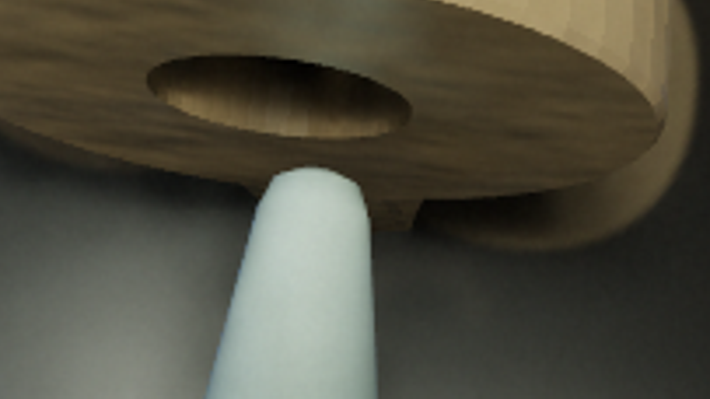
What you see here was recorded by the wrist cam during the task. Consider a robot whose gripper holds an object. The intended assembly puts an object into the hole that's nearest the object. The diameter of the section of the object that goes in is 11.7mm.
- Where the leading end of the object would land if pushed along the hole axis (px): [324, 118]

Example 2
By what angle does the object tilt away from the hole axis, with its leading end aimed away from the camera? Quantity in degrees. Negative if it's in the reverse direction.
0
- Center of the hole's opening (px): [279, 98]
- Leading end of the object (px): [317, 173]

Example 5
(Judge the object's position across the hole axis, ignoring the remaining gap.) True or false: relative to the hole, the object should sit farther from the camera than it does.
False

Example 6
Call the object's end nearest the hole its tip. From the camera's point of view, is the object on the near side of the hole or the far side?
The far side.
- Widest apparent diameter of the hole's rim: 269 px
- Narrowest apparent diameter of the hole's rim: 76 px
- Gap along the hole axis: 3.4 mm
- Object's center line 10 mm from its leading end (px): [298, 343]
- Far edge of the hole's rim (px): [276, 134]
